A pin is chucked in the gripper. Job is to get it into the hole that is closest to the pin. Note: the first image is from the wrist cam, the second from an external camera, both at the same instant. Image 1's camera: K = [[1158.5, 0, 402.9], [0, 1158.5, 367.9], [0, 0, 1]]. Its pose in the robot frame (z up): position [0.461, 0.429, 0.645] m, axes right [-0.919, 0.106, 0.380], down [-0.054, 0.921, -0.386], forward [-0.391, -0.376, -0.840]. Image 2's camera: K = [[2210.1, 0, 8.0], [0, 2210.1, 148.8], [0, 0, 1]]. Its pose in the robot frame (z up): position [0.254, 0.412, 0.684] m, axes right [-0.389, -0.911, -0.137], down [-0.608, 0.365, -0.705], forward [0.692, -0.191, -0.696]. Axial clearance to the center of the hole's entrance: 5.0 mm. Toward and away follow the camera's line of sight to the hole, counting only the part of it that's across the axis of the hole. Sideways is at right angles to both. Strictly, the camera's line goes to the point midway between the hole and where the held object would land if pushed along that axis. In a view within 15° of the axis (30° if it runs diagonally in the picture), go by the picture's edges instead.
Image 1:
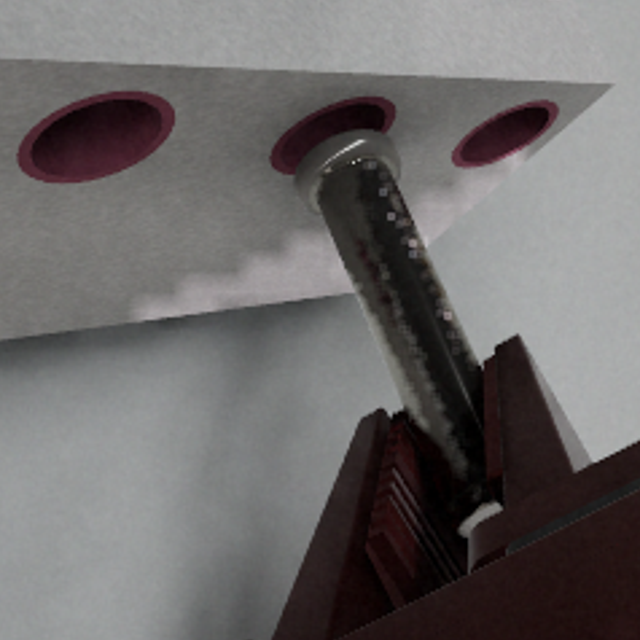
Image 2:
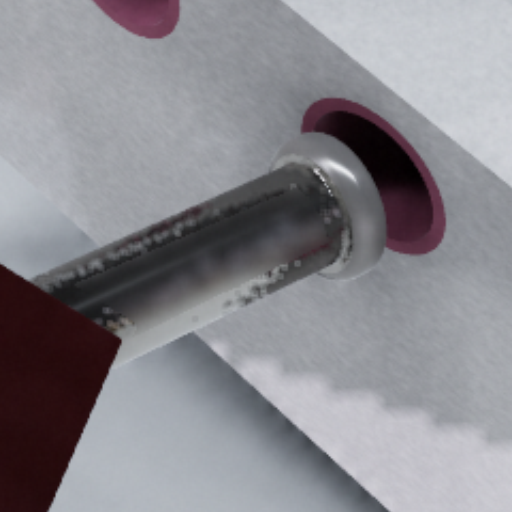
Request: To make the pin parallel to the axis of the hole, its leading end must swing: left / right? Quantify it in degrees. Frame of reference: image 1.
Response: 1° left

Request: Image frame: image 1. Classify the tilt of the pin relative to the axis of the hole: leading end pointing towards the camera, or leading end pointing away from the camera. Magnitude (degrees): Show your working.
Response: If it were straight, the pin would be seen about 67° from end-on
It's seen about 54° from end-on
Its rear end leans 67 - 54 = 13° towards the camera, so its leading end points away from the camera
Answer: 13° away
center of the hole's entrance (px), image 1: (333, 137)
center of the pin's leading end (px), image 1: (344, 165)
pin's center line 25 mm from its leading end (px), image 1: (403, 299)
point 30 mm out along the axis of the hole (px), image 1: (414, 311)
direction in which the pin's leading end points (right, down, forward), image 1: [-0.35, -0.83, 0.44]
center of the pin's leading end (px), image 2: (338, 201)
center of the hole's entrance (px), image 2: (371, 177)
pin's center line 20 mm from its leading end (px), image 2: (193, 267)
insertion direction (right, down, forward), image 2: [0.73, -0.54, 0.41]
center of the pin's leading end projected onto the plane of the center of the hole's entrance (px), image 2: (369, 175)
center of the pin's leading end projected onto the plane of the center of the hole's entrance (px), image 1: (331, 137)
